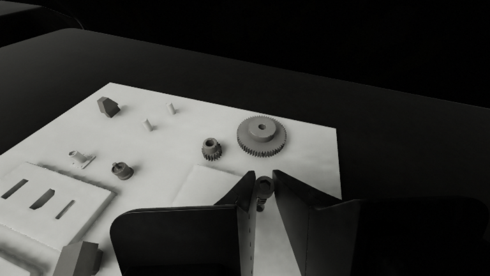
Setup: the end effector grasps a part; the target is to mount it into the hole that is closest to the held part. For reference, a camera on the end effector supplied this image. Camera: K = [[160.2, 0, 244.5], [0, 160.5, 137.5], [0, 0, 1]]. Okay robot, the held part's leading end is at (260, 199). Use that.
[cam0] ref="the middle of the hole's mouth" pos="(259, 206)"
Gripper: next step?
Move the part 1.5 mm away from the camera. Then guide it straight in.
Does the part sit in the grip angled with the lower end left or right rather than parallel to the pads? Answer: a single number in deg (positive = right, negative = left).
-3
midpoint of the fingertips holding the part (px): (261, 177)
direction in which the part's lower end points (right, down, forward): [-0.01, 0.63, 0.78]
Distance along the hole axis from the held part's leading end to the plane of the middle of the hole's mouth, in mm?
Unclear from this far: about 15 to 31 mm. A closer look would settle it.
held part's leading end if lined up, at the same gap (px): (261, 197)
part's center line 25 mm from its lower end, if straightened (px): (264, 186)
